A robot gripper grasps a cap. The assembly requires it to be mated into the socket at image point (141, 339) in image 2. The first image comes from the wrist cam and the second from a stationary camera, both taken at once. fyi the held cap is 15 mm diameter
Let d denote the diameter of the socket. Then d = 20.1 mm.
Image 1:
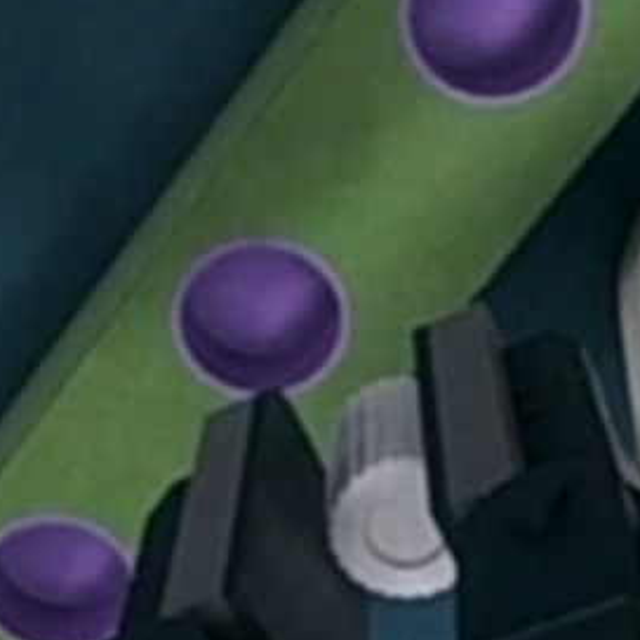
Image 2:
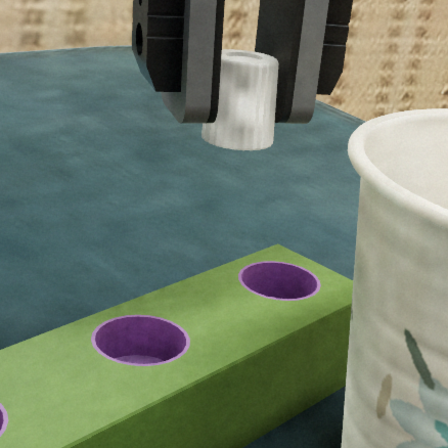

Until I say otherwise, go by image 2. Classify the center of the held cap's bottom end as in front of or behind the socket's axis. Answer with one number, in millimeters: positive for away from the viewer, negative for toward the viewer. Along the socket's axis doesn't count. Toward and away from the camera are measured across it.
5.8
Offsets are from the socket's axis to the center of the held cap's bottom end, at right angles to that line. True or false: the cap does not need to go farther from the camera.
True
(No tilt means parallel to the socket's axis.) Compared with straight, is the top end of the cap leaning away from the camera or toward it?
Away
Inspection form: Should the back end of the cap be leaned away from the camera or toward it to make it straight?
The back end should be leaned 4° toward the camera.
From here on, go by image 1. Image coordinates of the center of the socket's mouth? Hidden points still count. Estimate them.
(260, 320)
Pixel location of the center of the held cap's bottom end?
(404, 444)
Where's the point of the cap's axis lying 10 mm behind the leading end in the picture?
(406, 490)
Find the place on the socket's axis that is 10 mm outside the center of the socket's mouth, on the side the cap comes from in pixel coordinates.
(257, 355)
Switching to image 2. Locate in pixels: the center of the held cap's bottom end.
(237, 140)
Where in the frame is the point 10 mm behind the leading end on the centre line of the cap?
(241, 94)
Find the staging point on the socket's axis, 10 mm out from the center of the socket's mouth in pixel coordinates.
(143, 300)
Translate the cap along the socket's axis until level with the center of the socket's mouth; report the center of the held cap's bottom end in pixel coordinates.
(216, 331)
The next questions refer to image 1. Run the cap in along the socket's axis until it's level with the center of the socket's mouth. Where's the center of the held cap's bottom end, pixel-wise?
(388, 259)
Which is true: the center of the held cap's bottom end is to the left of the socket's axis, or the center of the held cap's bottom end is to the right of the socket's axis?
Right
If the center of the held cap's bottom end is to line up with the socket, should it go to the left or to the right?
Left
